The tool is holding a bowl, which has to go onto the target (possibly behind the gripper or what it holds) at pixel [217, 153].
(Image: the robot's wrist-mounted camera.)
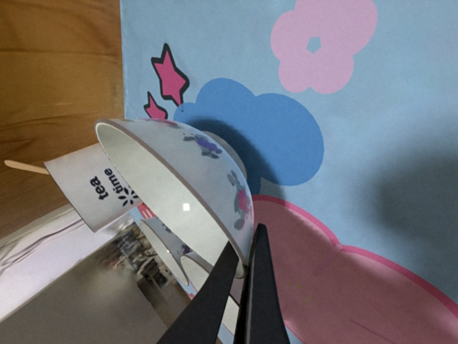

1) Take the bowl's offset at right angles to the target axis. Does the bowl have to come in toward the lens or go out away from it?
out
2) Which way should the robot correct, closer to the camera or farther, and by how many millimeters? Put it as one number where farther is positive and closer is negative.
+5 mm
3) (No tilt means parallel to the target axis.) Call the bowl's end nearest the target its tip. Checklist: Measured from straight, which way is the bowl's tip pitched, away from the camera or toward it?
The tip is pitched 3° toward the camera.
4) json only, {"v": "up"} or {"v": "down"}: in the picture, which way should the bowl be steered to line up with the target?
{"v": "up"}
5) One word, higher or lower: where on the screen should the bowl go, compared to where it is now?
higher
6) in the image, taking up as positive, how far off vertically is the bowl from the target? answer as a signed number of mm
-5 mm
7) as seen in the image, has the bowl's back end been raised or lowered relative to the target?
it's been lowered.
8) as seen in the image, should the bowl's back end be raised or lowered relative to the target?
it should be raised.
